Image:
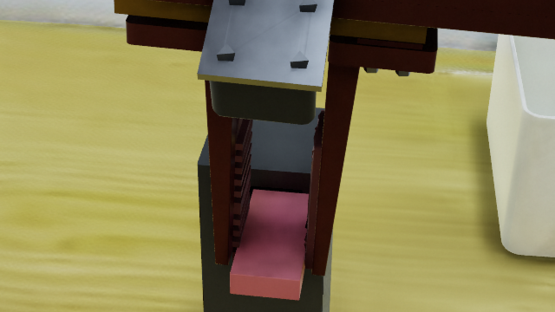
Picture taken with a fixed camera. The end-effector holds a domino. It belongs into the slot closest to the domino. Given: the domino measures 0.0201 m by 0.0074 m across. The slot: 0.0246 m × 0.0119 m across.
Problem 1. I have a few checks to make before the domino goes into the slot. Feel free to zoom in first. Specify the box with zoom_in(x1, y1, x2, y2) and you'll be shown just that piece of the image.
zoom_in(170, 92, 390, 312)
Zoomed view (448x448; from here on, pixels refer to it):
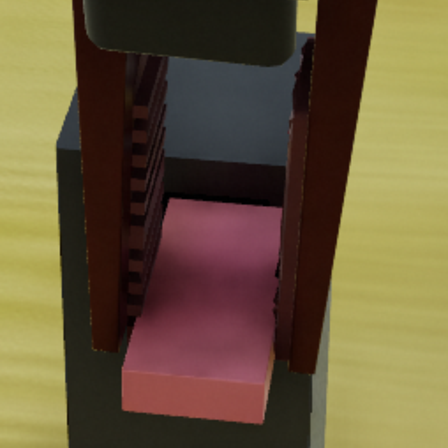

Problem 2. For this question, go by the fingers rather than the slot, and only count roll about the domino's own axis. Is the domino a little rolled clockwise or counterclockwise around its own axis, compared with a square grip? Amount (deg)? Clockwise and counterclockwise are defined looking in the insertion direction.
counterclockwise, 2°

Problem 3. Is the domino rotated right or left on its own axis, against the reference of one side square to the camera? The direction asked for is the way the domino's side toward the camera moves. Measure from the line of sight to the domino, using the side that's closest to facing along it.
left

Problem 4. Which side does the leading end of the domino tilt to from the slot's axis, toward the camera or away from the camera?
away
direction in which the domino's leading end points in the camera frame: [0.13, -0.51, 0.85]

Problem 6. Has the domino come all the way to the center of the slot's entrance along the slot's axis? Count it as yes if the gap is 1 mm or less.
yes
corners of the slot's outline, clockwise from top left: [115, 187], [270, 199], [268, 261], [116, 248]
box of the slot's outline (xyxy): [115, 187, 270, 261]
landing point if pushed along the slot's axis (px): [232, 219]
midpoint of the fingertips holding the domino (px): [212, 312]
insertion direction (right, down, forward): [0.13, -0.54, 0.83]
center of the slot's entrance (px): [192, 224]
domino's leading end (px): [232, 222]

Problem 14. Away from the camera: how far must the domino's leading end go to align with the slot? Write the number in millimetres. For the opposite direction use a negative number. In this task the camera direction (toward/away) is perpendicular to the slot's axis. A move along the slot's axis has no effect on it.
3
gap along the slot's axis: 1 mm
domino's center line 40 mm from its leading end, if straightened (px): [196, 382]
